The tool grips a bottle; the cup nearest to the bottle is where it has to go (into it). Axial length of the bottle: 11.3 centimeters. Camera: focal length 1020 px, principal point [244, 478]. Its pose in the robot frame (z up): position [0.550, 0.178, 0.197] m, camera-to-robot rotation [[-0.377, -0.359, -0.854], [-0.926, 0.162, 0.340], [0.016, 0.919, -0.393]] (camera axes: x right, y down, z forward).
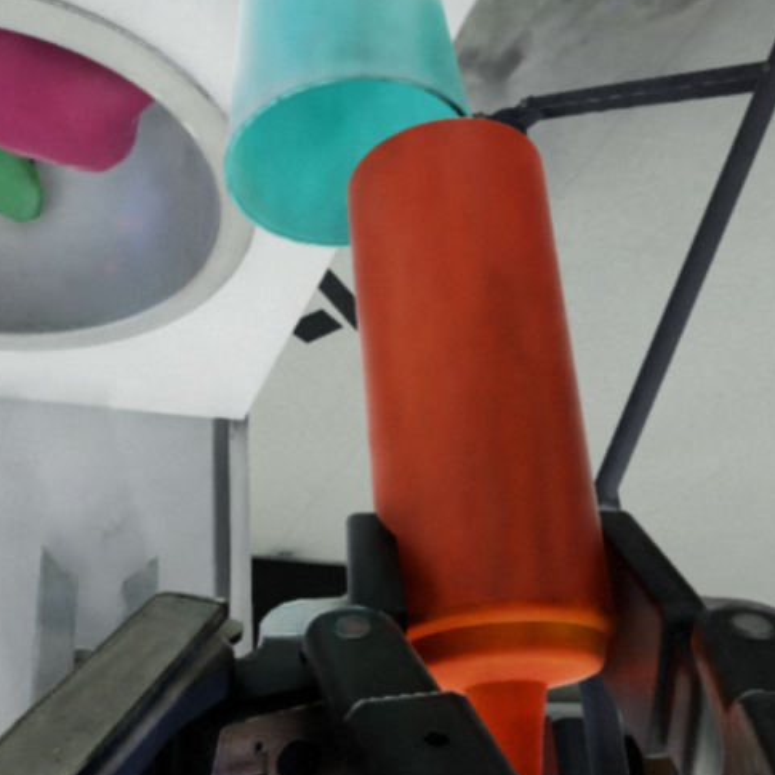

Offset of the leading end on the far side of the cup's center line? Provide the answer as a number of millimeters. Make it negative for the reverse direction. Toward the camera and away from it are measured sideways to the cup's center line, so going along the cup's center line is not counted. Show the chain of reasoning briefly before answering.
Leading end at [442, 182], cup at [350, 171]
Gap along the axis ≈ 5.8 mm
Pushed straight in, it lands at [439, 157]
Its miss has a component of 1.9 px towards the camera
Scale that way ≈ 3.52 px/mm
Offset = 1.9 / 3.52 = 0.5 mm
=> -0.5

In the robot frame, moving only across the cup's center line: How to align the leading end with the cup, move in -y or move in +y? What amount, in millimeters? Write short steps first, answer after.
Move right ≈ -16.8 mm, along [-0.19, -0.98, 0.00]
Move away from the camera ≈ 0.5 mm, along [-0.98, 0.19, 0.00]
y: -16.8 × -0.98 + 0.5 × 0.19 = 16.6 mm
=> 16.6 mm +y

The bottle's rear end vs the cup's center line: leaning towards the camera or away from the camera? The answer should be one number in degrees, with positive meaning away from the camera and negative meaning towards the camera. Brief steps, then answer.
If it were straight, the bottle would be seen about 52° from end-on
It's seen about 52° from end-on
Its rear end leans 52 - 52 = 0°
=> 0

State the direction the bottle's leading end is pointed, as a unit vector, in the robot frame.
[0.00, 0.00, -1.00]

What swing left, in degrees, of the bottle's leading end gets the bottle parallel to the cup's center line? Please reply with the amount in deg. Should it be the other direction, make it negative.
0

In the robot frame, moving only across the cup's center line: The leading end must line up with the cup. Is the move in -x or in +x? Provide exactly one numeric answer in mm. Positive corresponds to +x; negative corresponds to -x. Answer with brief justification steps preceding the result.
Move right ≈ -16.8 mm, along [-0.19, -0.98, 0.00]
Move away from the camera ≈ 0.5 mm, along [-0.98, 0.19, 0.00]
x: -16.8 × -0.19 + 0.5 × -0.98 = 2.7 mm
=> 2.7

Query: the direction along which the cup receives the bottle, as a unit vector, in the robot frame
[0.00, 0.00, -1.00]
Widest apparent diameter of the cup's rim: 245 px
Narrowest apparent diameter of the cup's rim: 162 px
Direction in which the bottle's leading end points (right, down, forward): [-0.02, -0.92, 0.39]
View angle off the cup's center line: 50°
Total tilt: 0°
